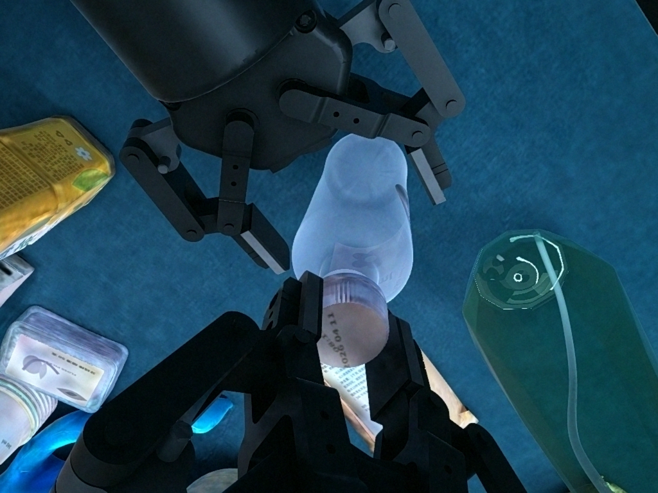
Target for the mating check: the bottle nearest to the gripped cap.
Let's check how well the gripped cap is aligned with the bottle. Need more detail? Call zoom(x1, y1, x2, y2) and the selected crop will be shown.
zoom(280, 250, 400, 370)
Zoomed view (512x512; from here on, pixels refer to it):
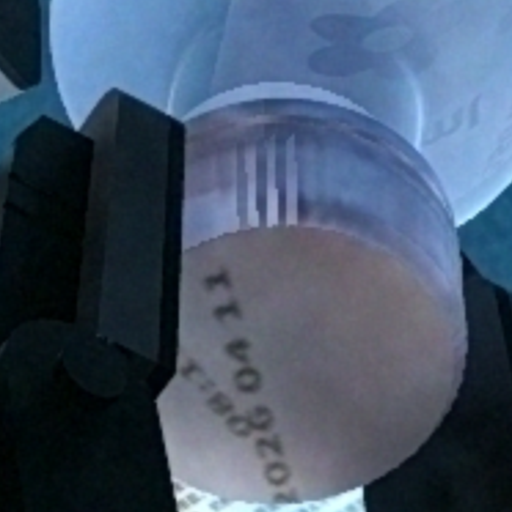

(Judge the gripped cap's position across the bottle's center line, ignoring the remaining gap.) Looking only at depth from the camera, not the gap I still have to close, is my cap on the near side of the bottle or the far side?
It's on the far side.

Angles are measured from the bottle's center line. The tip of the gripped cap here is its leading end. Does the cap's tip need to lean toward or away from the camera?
It needs to lean away from the camera.

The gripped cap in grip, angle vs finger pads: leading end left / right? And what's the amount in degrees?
0 deg

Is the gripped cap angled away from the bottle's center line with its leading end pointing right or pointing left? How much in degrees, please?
Left, 6 deg

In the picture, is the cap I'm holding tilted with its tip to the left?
Yes
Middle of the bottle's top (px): (281, 200)
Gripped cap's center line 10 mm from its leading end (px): (282, 315)
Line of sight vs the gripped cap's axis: 35 deg
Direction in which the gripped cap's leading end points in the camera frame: [-0.02, -0.46, 0.89]
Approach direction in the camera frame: [0.08, -0.42, 0.90]
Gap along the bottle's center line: 5.8 mm
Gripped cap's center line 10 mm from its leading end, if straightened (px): (270, 311)
